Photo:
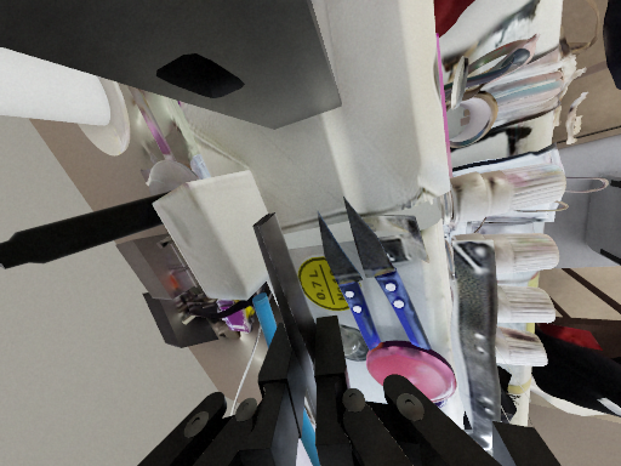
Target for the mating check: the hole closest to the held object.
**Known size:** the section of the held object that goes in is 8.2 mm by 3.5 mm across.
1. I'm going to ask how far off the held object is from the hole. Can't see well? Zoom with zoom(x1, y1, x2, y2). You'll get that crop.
zoom(40, 0, 400, 360)
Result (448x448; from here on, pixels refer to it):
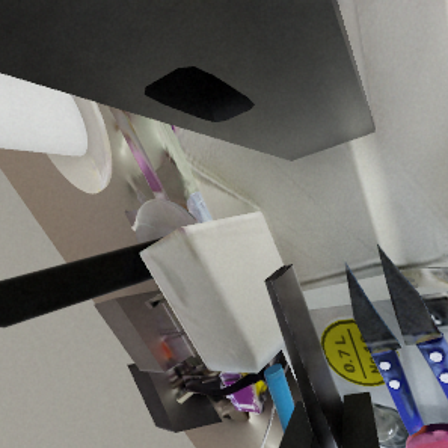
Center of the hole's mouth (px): [206, 100]
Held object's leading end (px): [279, 272]
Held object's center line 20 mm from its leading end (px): [309, 360]
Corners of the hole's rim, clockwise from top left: [134, 93], [190, 60], [260, 105], [216, 124]
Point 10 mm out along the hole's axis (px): [236, 183]
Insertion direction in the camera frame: [-0.24, -0.91, -0.33]
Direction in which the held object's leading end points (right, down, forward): [-0.21, -0.89, -0.40]
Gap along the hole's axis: 24.5 mm
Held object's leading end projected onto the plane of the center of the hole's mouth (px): [222, 105]
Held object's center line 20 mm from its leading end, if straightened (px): [310, 364]
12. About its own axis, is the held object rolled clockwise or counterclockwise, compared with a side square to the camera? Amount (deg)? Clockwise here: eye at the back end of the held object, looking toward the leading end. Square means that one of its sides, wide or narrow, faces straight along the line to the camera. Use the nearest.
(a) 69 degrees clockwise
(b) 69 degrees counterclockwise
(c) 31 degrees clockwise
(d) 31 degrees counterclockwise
d
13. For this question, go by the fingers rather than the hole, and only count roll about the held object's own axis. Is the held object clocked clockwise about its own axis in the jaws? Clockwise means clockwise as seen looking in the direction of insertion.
No
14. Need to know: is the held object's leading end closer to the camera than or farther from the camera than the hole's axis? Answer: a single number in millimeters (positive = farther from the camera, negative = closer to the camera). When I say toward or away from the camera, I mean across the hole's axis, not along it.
1.8
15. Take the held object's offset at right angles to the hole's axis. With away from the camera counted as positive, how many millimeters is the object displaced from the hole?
1.8 mm
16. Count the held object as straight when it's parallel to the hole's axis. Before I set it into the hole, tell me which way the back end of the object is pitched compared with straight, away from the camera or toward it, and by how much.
Away from the camera by 4°
